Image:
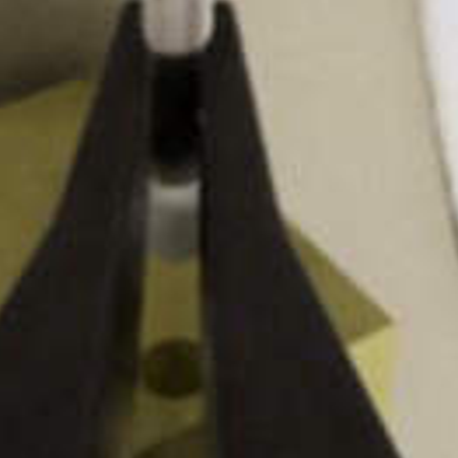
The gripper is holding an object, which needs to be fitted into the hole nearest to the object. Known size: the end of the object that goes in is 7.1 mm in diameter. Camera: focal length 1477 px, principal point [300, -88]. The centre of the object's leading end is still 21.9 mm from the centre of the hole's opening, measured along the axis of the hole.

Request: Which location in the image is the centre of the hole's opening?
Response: [176, 368]
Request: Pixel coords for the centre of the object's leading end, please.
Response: [175, 238]
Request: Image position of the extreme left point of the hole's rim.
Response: [135, 368]
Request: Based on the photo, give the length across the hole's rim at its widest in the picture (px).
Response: 81 px
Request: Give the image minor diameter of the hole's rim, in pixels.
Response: 60 px
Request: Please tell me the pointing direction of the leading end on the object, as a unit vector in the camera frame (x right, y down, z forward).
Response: [-0.06, 0.74, 0.67]
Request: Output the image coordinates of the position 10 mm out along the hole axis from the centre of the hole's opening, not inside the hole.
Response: [177, 309]
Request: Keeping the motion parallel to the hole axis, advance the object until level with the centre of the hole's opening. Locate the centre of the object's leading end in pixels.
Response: [173, 371]
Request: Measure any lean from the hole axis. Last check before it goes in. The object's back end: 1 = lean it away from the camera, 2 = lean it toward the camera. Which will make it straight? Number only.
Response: 1
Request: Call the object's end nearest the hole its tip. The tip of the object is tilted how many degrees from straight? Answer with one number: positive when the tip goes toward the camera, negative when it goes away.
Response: -13°
